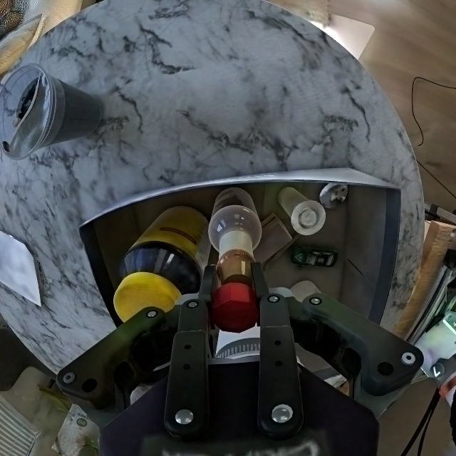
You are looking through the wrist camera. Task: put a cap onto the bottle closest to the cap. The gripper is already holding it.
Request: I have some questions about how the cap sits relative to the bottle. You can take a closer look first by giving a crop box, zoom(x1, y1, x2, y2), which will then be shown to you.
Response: zoom(190, 240, 290, 340)
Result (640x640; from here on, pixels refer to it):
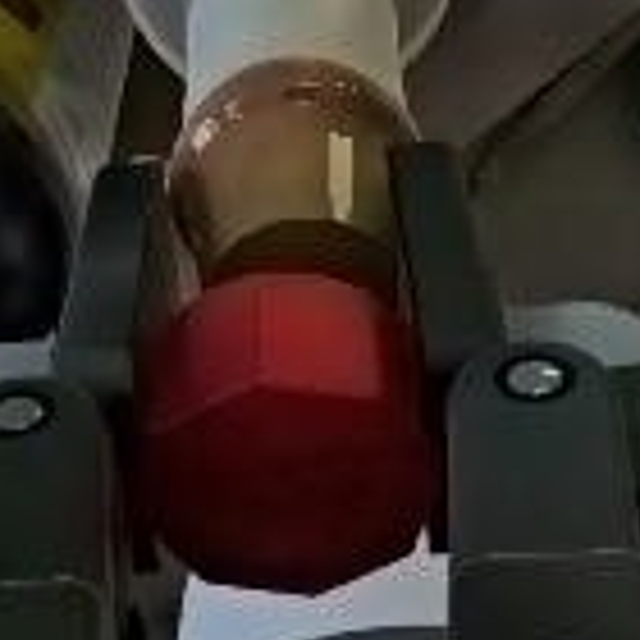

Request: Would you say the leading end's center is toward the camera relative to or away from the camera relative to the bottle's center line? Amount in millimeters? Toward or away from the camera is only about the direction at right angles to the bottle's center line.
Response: away, 2.5 mm

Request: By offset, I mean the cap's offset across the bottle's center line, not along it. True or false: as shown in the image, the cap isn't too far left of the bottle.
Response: False
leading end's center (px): (284, 382)
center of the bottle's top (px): (304, 303)
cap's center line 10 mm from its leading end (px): (286, 460)
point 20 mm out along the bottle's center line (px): (310, 450)
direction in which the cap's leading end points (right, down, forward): [0.01, -0.37, 0.93]
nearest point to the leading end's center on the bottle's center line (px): (306, 358)
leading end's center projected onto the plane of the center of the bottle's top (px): (283, 326)
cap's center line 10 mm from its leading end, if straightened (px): (286, 459)
